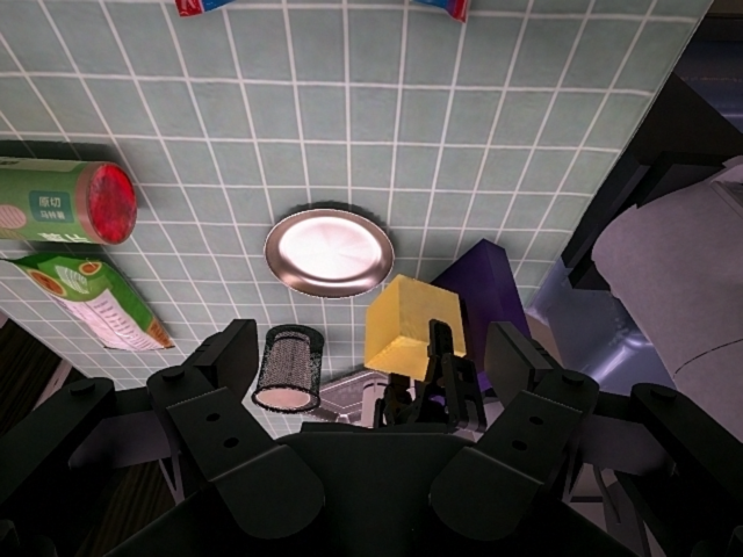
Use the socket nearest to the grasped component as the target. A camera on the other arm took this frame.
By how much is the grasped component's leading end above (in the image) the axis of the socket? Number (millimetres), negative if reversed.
1.5
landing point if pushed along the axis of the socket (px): (447, 340)

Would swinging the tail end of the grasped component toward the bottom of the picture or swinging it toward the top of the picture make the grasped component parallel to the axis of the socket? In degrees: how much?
2 degrees up

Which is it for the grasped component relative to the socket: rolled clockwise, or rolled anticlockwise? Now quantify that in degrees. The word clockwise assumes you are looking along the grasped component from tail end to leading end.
2 degrees clockwise

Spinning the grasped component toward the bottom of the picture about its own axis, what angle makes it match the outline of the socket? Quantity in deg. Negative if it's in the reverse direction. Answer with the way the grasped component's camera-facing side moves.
-2

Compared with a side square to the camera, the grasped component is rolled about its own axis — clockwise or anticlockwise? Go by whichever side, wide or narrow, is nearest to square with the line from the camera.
anticlockwise
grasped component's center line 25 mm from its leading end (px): (420, 332)
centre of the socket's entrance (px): (445, 341)
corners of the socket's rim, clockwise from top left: (421, 329), (464, 297), (475, 357), (426, 385)
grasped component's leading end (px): (440, 338)
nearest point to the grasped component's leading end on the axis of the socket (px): (438, 339)
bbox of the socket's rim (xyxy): [421, 297, 475, 385]
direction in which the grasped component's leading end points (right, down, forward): [0.88, 0.31, 0.35]
